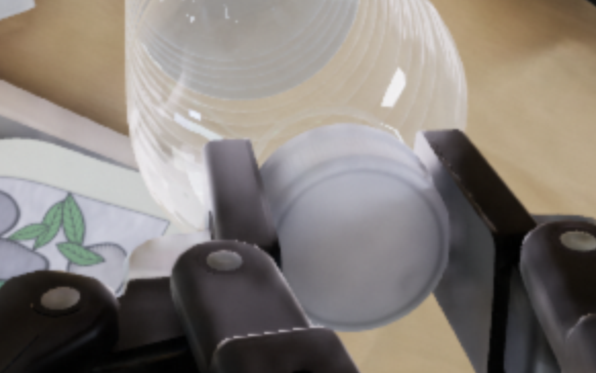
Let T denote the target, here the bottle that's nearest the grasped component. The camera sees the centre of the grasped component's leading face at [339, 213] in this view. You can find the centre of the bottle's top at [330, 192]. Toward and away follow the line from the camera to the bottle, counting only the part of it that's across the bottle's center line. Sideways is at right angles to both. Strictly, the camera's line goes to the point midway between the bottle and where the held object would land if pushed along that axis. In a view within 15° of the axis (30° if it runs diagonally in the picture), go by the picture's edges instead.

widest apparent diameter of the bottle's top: 180 px
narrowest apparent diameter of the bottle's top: 162 px
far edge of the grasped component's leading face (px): [373, 292]
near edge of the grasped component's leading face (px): [304, 131]
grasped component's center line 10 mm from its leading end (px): [353, 243]
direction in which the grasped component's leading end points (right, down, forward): [-0.05, -0.31, 0.95]
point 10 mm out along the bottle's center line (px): [342, 221]
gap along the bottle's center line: 7.8 mm
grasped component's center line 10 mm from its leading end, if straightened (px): [352, 244]
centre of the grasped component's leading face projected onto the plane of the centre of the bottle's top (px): [330, 192]
